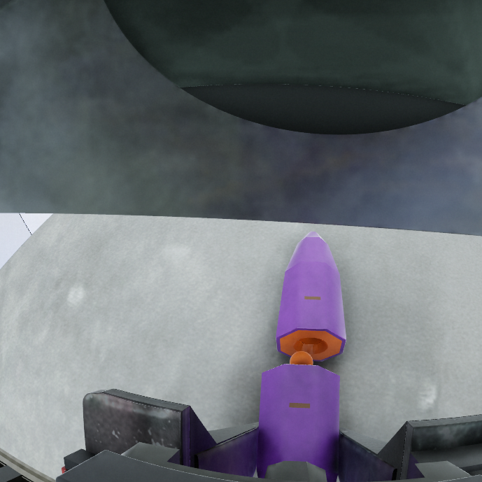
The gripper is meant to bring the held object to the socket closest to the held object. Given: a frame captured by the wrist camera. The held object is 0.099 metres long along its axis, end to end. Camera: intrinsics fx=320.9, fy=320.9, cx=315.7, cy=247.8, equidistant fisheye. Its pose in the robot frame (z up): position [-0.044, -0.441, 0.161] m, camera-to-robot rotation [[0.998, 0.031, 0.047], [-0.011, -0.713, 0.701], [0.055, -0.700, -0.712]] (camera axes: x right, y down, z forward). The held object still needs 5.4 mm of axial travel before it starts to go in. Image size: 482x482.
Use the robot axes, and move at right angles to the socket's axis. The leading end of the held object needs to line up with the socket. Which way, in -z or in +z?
-z
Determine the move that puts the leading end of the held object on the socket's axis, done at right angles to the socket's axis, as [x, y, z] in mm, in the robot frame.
[4.3, -0.1, -3.0]
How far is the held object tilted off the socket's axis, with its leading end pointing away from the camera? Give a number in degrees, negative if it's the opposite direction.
2
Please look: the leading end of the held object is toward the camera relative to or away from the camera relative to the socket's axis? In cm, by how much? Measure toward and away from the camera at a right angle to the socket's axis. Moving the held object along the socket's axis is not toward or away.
toward, 0.3 cm
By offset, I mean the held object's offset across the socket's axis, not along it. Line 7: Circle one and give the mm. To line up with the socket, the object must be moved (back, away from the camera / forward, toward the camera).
Back, away from the camera, 3 mm
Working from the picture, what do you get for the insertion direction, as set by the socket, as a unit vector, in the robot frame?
[0.02, 1.00, -0.02]
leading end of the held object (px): [301, 352]
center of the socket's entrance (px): [310, 346]
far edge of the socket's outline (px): [310, 353]
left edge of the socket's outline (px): [293, 345]
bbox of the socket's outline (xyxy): [293, 337, 327, 353]
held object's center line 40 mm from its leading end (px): [298, 432]
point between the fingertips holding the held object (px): [298, 436]
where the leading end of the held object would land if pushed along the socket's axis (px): [302, 342]
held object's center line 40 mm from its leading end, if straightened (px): [298, 433]
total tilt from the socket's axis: 2 degrees
